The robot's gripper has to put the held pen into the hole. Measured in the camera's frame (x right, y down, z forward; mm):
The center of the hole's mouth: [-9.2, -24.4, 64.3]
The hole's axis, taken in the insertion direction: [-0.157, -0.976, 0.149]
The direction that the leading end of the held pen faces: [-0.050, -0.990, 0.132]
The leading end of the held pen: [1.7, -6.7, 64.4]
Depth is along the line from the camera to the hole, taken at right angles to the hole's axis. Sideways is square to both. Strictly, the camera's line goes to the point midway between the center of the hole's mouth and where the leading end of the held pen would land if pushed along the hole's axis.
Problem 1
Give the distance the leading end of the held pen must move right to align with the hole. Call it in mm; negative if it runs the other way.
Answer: -8.0
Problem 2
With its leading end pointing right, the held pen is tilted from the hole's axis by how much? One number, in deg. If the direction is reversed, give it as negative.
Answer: 6
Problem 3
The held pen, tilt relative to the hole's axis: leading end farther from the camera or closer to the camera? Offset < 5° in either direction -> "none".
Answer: none
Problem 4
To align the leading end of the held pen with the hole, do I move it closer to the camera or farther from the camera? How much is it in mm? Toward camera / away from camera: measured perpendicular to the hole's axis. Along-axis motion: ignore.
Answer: closer, 2.7 mm
